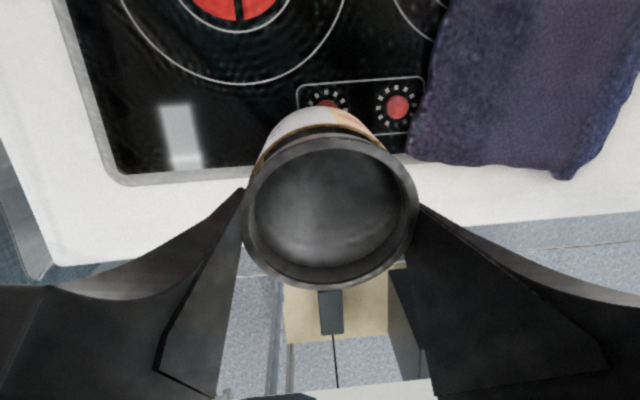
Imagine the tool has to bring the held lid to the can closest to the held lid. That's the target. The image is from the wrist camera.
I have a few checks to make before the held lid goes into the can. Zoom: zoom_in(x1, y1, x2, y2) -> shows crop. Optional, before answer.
zoom_in(170, 90, 430, 350)
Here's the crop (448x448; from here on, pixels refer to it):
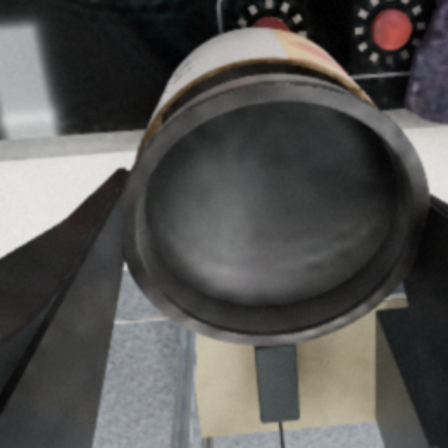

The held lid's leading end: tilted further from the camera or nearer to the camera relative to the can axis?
Nearer

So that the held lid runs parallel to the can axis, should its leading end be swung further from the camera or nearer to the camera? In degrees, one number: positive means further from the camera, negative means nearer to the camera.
7

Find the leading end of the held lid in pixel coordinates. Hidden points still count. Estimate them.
(271, 200)

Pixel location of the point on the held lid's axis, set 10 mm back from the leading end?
(276, 225)

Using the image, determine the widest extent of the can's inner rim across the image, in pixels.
260

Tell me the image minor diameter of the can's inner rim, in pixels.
238

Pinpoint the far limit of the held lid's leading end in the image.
(289, 301)

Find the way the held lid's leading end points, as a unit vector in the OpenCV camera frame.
[-0.09, -0.50, 0.86]

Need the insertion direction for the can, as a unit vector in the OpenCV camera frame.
[-0.06, -0.39, 0.92]

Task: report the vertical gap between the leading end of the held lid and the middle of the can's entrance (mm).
7.1

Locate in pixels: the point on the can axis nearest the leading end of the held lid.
(270, 204)

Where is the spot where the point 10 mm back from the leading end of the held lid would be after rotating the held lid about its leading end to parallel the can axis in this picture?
(274, 220)

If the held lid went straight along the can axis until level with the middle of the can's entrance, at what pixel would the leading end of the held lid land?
(268, 188)
